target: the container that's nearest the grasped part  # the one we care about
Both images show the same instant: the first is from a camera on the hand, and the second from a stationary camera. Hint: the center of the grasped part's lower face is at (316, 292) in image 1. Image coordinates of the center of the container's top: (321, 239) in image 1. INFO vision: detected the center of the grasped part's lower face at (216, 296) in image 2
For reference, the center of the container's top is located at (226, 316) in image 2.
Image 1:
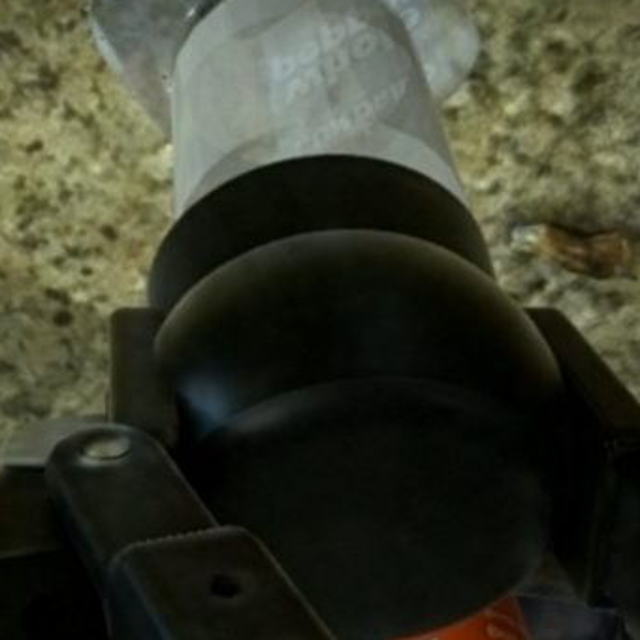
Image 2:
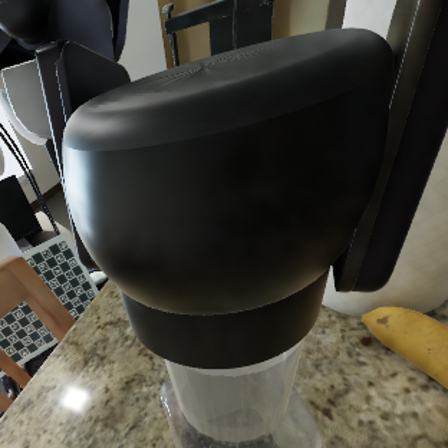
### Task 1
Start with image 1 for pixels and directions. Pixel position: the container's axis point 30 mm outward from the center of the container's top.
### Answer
(348, 388)

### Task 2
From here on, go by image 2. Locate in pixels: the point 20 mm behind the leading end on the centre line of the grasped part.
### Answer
(212, 222)

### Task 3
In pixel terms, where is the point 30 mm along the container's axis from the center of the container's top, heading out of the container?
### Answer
(220, 212)

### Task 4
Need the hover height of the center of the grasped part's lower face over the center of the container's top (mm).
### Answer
9 mm

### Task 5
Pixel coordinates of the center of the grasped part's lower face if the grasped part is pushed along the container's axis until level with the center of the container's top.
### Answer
(218, 320)

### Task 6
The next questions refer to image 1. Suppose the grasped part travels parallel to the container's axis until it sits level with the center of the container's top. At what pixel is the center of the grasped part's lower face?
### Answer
(309, 251)

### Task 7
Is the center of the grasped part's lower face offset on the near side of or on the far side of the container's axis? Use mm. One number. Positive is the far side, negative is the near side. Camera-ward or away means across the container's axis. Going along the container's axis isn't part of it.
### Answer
+2

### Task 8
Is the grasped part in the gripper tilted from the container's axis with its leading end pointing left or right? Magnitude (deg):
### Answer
Left, 1°

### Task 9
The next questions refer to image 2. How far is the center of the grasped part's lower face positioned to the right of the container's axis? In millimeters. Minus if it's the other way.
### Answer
-2

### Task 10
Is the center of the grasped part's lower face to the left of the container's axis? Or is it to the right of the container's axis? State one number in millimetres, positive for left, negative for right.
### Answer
+2

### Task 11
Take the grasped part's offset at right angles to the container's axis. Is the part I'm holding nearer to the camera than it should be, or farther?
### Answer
It's nearer than it should be.

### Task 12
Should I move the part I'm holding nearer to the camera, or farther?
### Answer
I should move it farther.

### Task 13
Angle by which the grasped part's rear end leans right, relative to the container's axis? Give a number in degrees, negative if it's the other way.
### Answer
+1
